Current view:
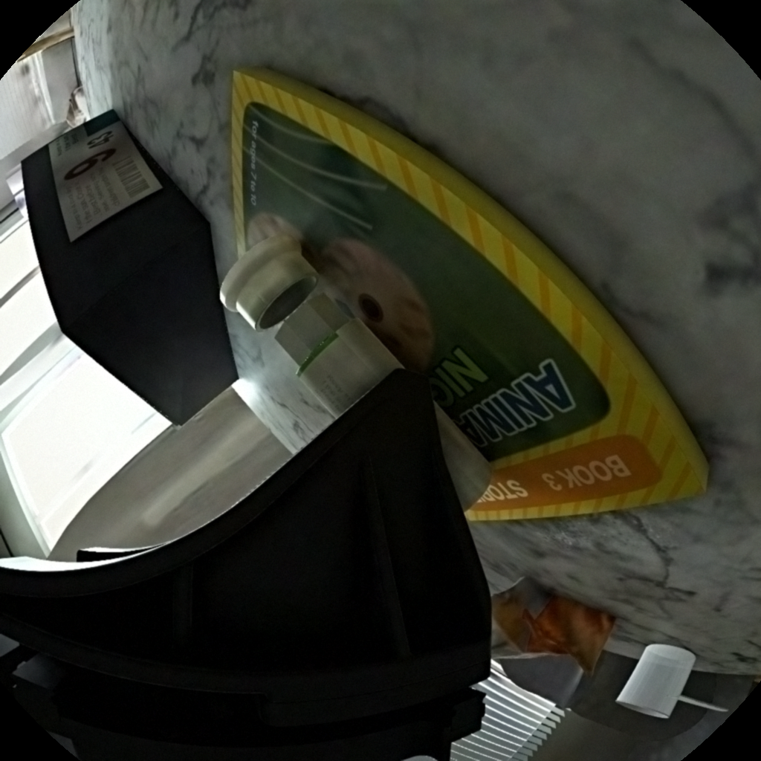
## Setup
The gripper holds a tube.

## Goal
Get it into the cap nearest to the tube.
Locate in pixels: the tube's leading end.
[300, 317]
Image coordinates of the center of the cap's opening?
[288, 303]
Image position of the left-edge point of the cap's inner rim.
[261, 328]
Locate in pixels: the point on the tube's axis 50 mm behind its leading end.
[399, 424]
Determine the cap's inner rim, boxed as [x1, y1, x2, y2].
[259, 276, 315, 328]
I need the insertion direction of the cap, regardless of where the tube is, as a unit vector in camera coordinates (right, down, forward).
[-0.68, -0.73, -0.06]
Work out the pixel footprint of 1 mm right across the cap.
2.9
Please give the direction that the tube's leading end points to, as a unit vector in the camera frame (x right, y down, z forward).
[-0.67, -0.74, -0.05]
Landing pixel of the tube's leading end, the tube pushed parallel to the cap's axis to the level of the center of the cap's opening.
[289, 304]
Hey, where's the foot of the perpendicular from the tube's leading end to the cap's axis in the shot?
[300, 316]
